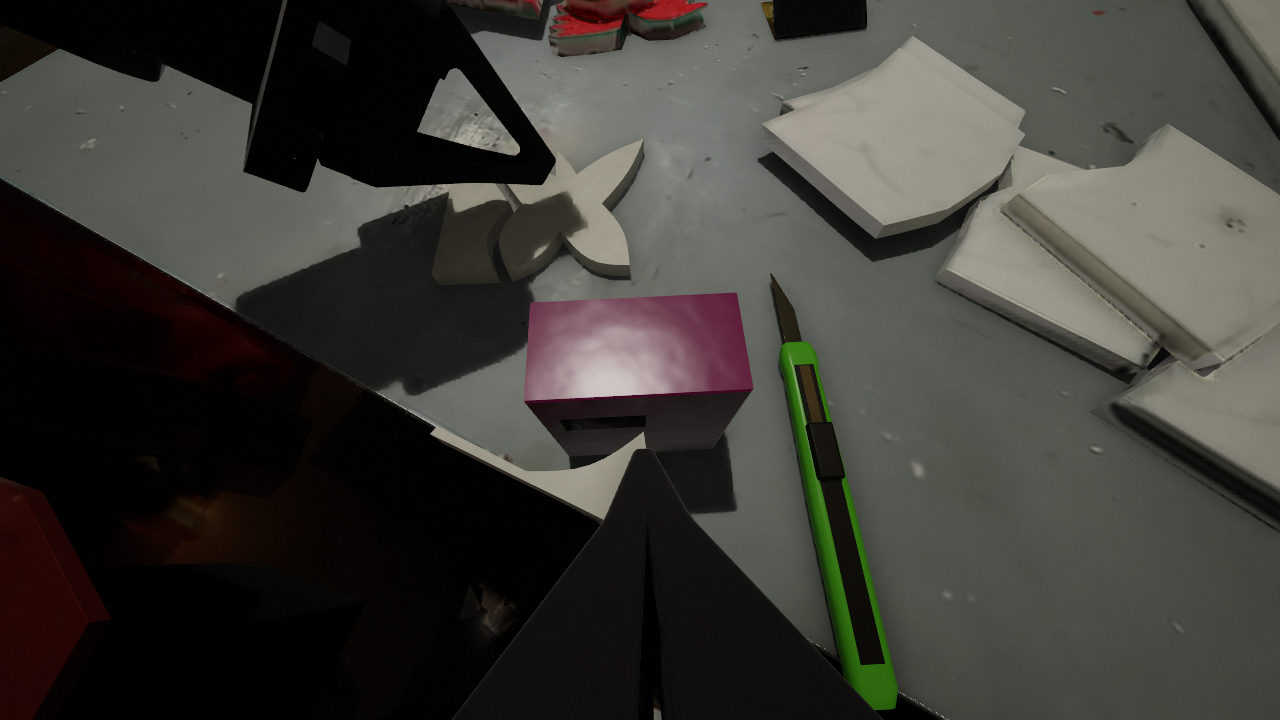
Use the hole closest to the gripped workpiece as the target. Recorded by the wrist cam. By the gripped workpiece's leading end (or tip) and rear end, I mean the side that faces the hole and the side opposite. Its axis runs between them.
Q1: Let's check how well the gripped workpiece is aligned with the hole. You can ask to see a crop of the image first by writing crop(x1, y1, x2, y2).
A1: crop(500, 280, 790, 570)
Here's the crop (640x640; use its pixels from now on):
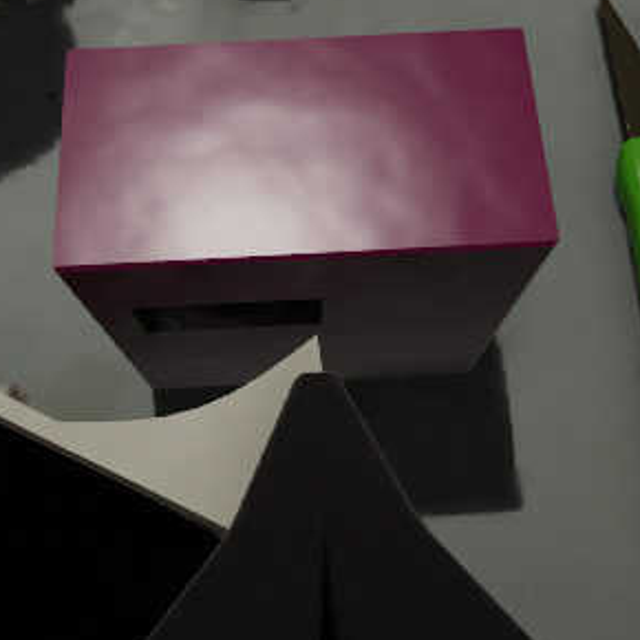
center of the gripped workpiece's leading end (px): [317, 345]
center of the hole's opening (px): [230, 316]
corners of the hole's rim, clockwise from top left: [129, 308], [321, 298], [321, 323], [146, 333]
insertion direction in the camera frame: [-0.05, -0.91, 0.41]
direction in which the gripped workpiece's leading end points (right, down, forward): [0.42, -0.80, 0.44]
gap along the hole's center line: 6.0 mm
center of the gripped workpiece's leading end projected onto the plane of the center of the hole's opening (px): [315, 302]
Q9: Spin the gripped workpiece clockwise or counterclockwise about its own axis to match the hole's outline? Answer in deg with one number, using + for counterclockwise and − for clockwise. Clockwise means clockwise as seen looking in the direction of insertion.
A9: -1
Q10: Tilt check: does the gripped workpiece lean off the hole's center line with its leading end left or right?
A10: right
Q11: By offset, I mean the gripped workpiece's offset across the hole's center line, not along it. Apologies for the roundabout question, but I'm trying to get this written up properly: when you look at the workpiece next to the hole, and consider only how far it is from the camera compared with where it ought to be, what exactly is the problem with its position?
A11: It's too close to the camera
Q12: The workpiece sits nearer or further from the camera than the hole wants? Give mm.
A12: Nearer, 5.1 mm.
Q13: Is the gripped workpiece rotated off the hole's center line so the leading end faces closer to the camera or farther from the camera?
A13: farther
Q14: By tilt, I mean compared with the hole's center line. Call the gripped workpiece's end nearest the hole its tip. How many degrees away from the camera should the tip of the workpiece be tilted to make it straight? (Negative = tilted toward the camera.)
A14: -4°
